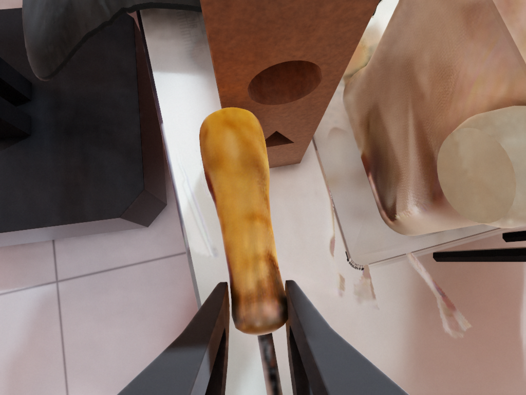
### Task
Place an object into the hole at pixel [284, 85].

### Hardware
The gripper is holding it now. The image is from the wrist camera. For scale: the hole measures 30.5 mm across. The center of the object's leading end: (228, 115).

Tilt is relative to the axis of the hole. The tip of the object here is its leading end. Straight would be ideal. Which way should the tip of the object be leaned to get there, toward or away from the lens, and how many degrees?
Toward the lens, 4°
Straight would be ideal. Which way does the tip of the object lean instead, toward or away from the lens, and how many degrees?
Away from the lens, 4°
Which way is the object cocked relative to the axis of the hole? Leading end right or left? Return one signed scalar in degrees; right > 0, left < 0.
0
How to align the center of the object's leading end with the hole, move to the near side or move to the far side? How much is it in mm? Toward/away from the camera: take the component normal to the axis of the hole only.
0.7 mm to the near side
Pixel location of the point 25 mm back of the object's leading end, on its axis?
(237, 173)
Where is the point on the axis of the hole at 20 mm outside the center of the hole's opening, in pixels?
(295, 131)
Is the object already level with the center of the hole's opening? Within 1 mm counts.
no
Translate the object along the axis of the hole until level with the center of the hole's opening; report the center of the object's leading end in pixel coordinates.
(225, 98)
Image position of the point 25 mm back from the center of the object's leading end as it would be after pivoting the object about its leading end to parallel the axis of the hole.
(238, 174)
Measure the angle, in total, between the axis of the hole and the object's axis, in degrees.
4
